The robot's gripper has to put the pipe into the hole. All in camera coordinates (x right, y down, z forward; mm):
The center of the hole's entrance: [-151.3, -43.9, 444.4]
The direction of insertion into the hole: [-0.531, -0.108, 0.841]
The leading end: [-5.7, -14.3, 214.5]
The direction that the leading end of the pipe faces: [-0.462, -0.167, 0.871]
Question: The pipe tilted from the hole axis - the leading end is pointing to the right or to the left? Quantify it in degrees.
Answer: right, 4.5°
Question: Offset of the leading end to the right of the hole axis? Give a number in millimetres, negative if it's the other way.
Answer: +0.4
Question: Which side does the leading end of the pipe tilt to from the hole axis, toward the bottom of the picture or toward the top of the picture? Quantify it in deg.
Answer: up, 3.1°
